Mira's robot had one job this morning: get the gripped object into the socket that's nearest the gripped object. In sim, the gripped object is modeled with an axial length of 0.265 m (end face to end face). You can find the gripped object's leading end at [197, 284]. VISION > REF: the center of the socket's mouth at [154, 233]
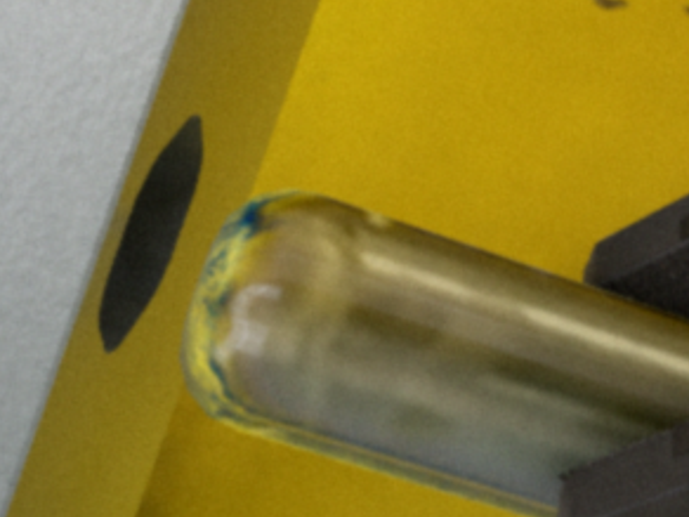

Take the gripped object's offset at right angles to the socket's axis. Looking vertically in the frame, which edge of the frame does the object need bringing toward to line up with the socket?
The top edge
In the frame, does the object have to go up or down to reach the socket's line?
It has to go up in the frame.
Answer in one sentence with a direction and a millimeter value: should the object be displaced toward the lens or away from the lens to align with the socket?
It should be displaced 5.5 mm away from the lens.
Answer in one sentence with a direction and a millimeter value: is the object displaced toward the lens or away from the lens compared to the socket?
It is displaced 5.5 mm toward the lens.
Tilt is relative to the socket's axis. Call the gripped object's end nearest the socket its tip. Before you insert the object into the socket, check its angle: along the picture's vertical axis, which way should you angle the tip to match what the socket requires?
Up
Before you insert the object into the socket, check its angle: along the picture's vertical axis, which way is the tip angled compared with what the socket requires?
Down
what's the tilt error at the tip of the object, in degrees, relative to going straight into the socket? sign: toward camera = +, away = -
+9°
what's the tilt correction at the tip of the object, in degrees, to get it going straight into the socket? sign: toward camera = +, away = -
-9°
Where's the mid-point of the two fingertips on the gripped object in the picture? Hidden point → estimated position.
[597, 424]
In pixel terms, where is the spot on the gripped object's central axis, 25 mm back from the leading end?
[408, 352]
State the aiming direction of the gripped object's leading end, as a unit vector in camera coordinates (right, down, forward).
[-0.93, -0.32, -0.17]
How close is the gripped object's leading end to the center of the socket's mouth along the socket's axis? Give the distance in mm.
7.8 mm
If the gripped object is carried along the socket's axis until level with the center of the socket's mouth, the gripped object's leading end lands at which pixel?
[131, 260]
